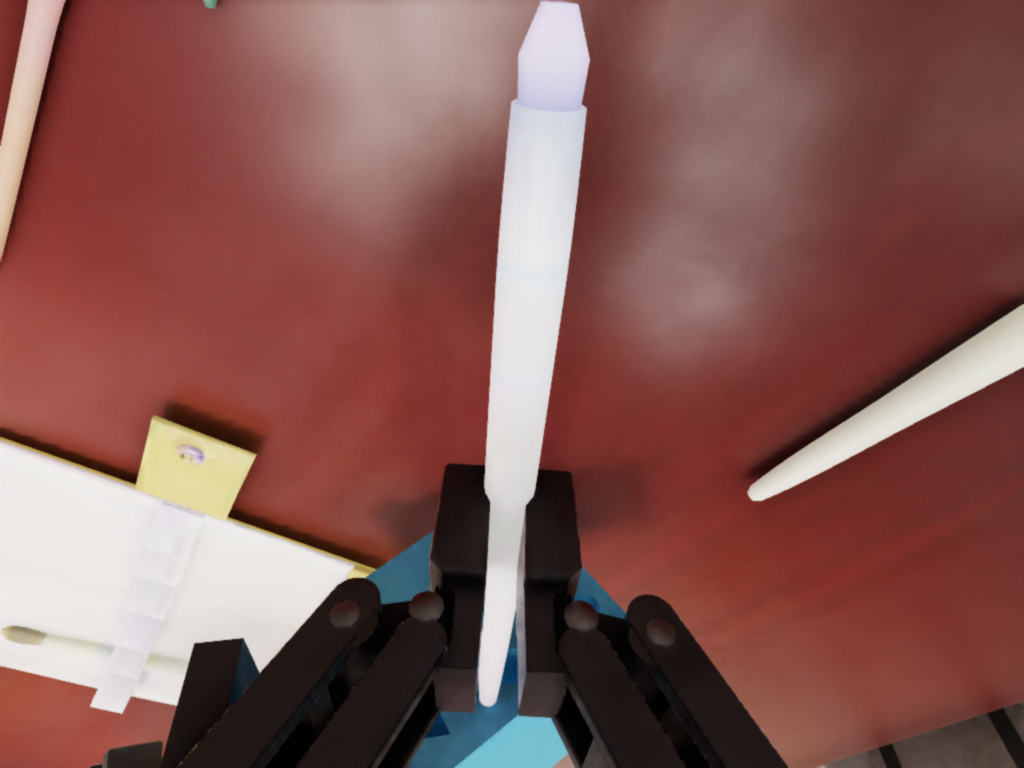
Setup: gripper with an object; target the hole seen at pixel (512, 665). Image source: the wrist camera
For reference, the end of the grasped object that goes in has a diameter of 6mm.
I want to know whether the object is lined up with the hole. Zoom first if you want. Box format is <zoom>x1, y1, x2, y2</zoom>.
<zoom>390, 588, 570, 768</zoom>
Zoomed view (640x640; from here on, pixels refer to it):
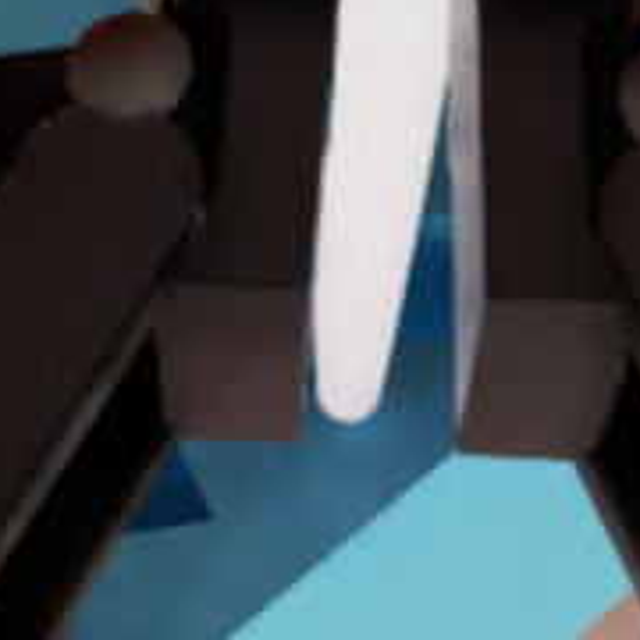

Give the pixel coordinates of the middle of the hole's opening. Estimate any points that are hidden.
[436, 276]

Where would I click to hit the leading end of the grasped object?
[348, 395]

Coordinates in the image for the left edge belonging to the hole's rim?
[376, 284]

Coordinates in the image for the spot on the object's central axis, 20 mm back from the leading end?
[361, 268]

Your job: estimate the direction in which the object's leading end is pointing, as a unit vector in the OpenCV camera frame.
[-0.07, 0.76, 0.65]

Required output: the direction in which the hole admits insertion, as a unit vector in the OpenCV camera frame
[0.27, 0.75, 0.60]

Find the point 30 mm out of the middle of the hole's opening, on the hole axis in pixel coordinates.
[307, 62]

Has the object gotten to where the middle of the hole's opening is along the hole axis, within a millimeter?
yes

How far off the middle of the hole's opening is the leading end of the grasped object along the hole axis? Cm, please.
0.0 cm

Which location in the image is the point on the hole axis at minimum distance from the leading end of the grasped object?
[434, 273]

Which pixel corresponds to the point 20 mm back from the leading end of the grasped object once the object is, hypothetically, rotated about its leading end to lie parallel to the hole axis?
[254, 265]

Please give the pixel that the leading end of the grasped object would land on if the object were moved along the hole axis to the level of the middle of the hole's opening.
[350, 398]

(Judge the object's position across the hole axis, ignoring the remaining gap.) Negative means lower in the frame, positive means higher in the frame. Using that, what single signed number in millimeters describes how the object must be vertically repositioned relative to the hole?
+8 mm

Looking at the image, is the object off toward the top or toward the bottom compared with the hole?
It's off toward the bottom of the image.

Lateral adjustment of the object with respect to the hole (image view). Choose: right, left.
Right

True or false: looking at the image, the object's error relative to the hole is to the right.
False

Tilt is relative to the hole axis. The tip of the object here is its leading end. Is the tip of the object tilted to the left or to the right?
The tip is tilted to the left.
